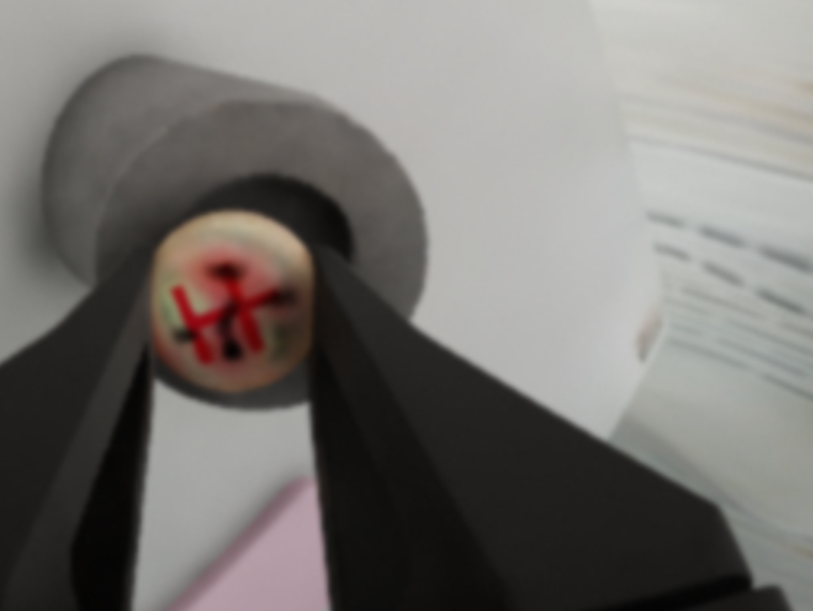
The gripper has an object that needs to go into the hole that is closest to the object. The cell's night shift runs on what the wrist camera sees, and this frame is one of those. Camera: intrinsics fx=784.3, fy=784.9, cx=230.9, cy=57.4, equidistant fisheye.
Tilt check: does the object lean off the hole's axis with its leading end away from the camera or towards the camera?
Away
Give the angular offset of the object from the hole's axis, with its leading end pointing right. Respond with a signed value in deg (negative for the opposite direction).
0
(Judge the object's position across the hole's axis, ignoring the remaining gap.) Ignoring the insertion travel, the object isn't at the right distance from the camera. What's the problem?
It's too far from the camera.
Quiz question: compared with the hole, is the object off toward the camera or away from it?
Away from it
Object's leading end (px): (231, 291)
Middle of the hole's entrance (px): (263, 267)
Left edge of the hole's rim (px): (166, 280)
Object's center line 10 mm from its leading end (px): (232, 311)
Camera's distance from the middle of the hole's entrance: 12.6 cm
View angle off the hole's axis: 22°
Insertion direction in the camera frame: [-0.03, -0.11, 0.99]
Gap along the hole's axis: 4.0 mm
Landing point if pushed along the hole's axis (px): (230, 281)
